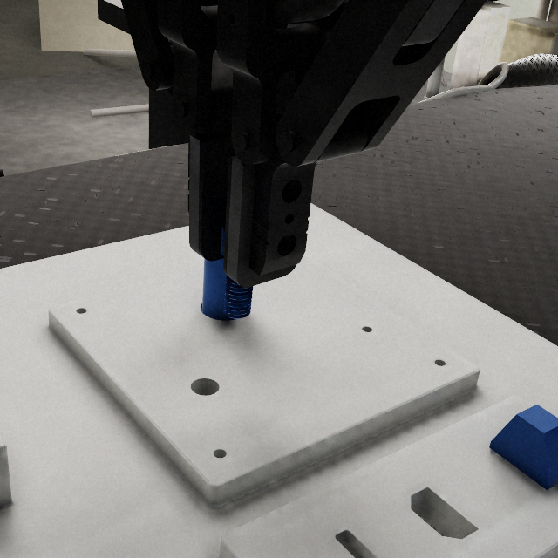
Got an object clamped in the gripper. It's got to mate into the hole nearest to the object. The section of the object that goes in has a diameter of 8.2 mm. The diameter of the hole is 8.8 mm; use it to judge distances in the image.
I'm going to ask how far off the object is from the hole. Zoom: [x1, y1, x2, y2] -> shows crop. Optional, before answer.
[140, 260, 330, 450]
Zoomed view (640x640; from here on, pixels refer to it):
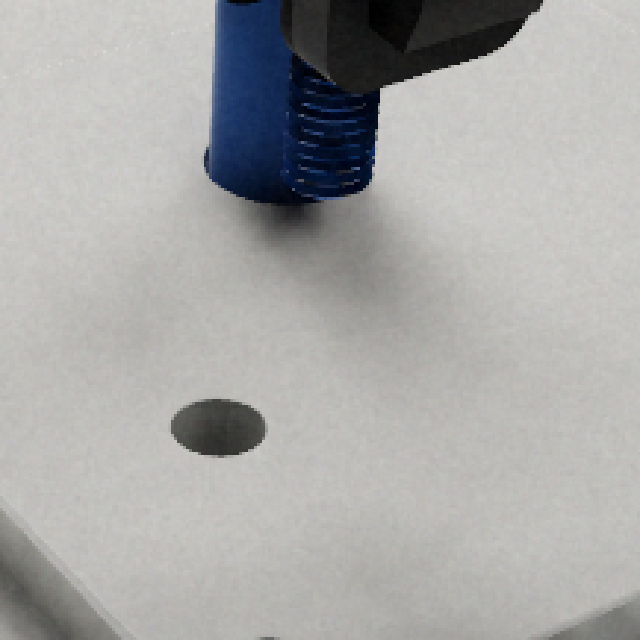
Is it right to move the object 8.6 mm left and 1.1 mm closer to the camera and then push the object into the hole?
Yes. It's already straight, so go ahead.
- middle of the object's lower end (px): [326, 178]
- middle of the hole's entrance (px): [218, 426]
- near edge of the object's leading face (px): [326, 202]
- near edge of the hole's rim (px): [216, 455]
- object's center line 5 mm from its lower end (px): [331, 130]
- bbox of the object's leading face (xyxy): [281, 155, 372, 201]
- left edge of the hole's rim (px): [171, 424]
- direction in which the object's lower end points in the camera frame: [-0.10, 0.88, 0.47]
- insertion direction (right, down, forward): [-0.08, 0.88, 0.48]
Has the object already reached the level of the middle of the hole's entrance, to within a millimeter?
no
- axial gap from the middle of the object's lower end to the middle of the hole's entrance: 27.2 mm
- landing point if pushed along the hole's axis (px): [310, 424]
